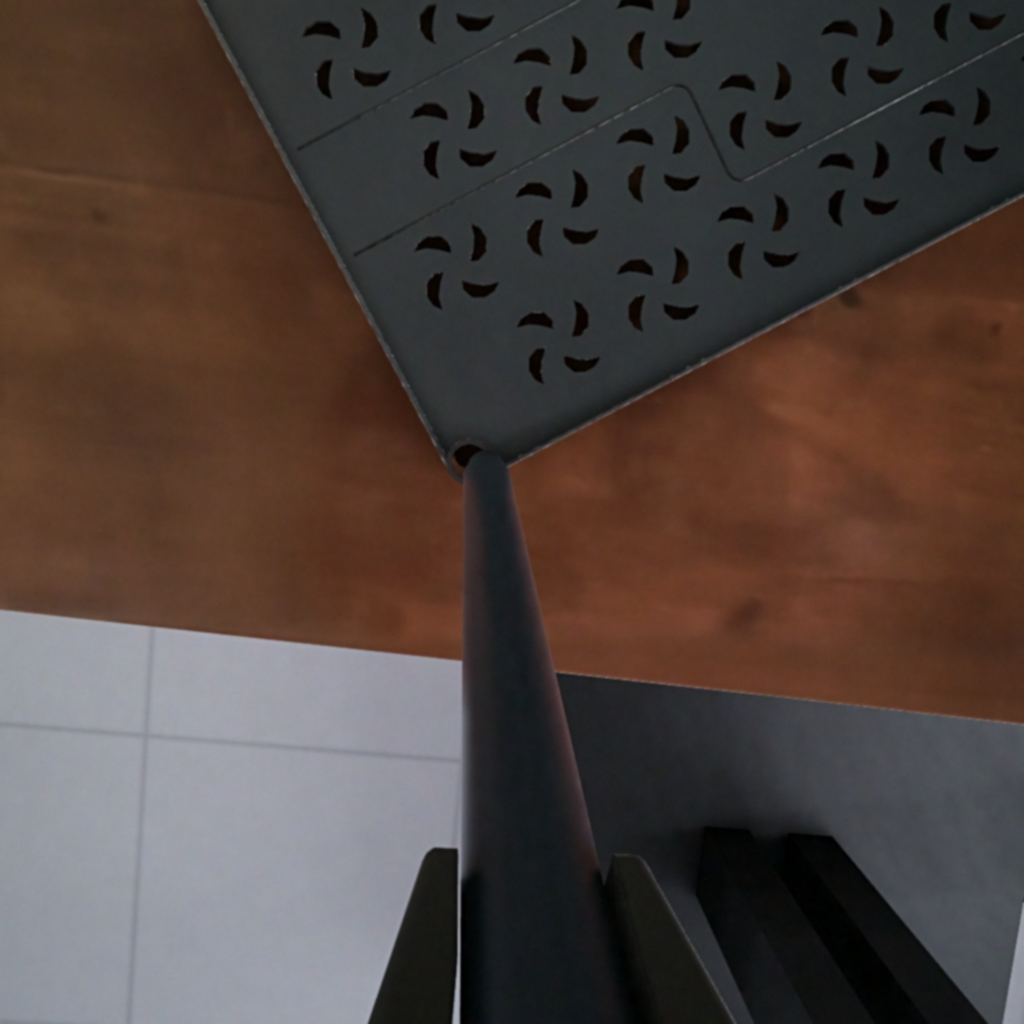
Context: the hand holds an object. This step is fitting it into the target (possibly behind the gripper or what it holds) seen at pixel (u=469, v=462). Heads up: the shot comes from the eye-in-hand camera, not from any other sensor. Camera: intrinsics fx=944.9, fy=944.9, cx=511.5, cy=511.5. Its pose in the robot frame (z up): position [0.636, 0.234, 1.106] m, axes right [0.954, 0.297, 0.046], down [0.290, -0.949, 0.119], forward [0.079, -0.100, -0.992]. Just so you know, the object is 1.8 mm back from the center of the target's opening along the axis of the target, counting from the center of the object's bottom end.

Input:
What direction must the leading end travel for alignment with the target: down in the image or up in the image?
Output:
up
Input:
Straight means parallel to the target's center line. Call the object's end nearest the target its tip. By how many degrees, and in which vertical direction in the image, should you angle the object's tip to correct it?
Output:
7° down
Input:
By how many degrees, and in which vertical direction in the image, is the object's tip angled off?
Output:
7° up
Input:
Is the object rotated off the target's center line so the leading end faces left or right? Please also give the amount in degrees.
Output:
0 degrees
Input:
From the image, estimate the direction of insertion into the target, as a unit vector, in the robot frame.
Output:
[0.00, 0.00, -1.00]
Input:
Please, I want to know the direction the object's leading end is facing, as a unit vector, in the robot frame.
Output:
[-0.04, 0.12, -0.99]
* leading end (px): [485, 467]
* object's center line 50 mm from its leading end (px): [489, 500]
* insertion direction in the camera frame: [-0.05, -0.12, 0.99]
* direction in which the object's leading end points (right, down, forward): [-0.05, -0.24, 0.97]
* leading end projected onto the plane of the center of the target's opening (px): [485, 467]
